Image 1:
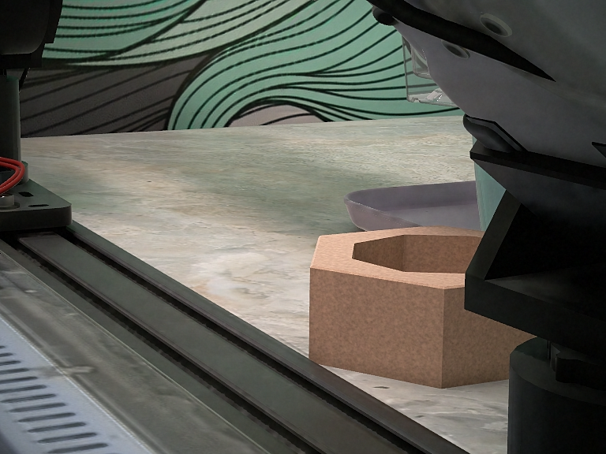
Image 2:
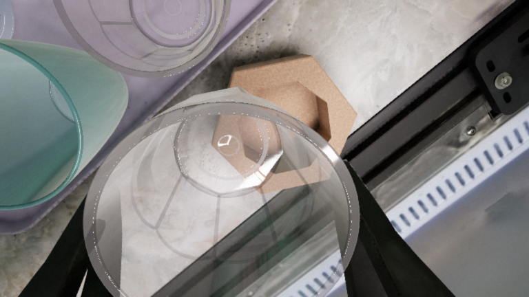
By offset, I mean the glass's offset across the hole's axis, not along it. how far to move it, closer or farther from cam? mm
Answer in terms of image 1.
closer, 40.5 mm
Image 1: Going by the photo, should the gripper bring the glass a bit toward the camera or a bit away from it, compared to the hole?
A bit toward the camera, 40.5 mm.
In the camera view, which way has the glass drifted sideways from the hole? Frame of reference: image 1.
To the right
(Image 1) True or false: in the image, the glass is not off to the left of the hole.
True
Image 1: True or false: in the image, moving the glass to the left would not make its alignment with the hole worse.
True
